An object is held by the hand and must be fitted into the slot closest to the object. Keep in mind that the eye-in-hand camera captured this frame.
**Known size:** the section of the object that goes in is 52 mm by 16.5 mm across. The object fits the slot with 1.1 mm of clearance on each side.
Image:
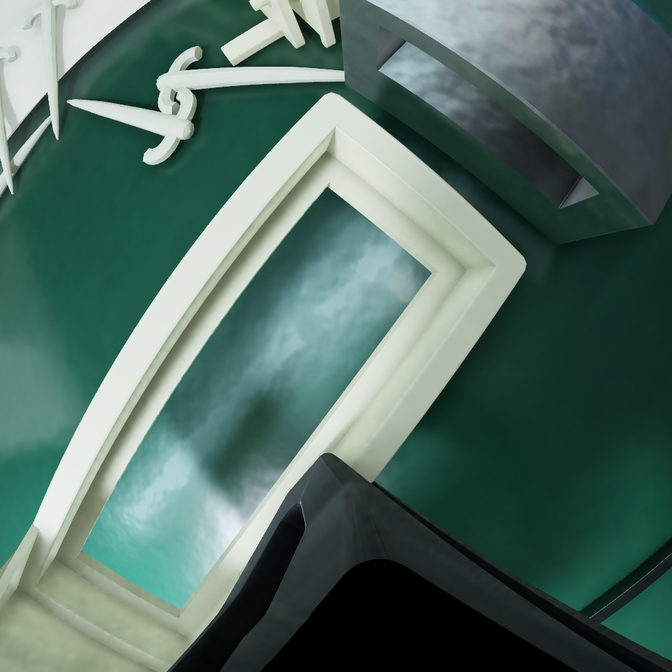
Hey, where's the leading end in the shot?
(423, 184)
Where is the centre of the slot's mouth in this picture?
(481, 119)
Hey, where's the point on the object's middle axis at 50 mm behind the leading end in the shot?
(271, 381)
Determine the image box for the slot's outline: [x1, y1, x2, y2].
[376, 25, 599, 209]
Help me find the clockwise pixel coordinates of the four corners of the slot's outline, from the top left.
(379, 25), (599, 193), (559, 209), (376, 69)
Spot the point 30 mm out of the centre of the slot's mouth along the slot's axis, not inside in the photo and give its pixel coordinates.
(396, 224)
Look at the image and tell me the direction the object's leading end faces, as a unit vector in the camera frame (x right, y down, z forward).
[0.60, -0.80, 0.03]
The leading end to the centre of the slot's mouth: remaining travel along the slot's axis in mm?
19 mm
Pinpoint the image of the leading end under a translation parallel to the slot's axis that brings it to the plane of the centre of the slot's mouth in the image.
(474, 122)
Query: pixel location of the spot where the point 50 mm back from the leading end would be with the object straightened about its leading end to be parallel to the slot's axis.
(277, 376)
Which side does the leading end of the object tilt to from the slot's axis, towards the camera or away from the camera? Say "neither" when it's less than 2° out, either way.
Away
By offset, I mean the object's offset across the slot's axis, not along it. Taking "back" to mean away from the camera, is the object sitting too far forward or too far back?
too far back
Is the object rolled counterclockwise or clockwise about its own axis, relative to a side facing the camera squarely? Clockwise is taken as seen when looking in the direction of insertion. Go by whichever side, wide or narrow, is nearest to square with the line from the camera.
Clockwise
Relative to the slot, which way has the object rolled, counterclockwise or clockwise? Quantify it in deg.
Clockwise, 9°
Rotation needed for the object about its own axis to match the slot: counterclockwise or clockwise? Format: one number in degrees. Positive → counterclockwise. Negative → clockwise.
9
